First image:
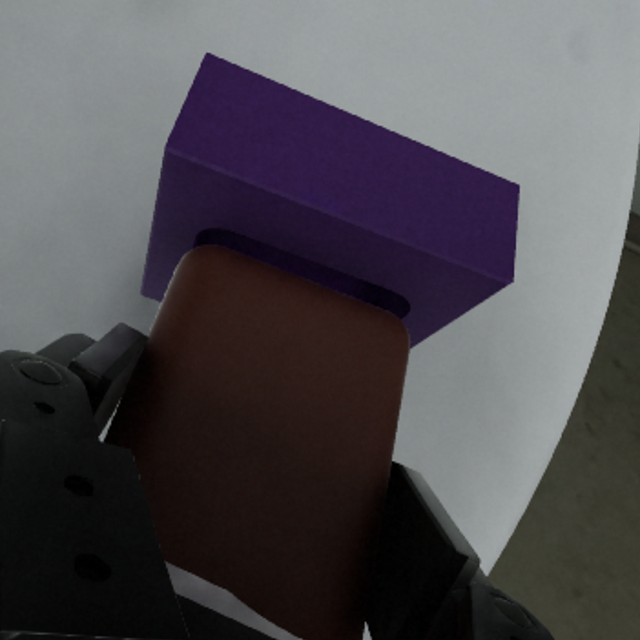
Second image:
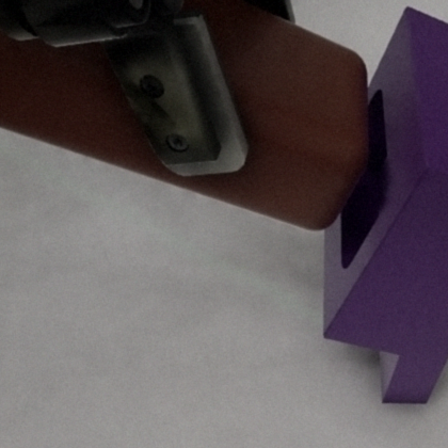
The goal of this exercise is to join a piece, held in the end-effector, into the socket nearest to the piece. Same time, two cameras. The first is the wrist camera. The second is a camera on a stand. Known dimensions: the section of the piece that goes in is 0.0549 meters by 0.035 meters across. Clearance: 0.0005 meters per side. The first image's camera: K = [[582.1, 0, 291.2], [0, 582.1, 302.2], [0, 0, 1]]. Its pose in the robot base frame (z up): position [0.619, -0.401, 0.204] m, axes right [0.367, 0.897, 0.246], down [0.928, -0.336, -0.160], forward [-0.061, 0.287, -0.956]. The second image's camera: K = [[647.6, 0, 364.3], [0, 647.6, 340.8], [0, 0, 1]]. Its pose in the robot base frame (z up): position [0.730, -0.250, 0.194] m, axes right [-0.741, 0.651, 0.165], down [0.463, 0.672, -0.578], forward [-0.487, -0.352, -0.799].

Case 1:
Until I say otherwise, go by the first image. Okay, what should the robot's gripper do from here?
Tilt the piece's rear end 2 degrees to the far side, pivoting on its leading end. Move the piece 8.4 mm to the far side. Then push it straight in.

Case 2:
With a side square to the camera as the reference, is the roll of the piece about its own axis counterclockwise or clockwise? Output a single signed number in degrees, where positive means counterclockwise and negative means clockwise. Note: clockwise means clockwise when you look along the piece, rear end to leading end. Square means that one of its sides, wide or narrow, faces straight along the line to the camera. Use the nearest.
-10
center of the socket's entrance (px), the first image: (292, 293)
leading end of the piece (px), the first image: (290, 300)
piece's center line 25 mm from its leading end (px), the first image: (263, 396)
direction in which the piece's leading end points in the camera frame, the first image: [0.24, -0.84, 0.49]
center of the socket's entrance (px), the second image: (361, 177)
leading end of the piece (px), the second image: (352, 147)
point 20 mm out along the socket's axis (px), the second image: (301, 158)
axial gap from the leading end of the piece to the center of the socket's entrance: 6.6 mm
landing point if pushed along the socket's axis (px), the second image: (371, 154)
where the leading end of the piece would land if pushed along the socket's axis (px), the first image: (296, 277)
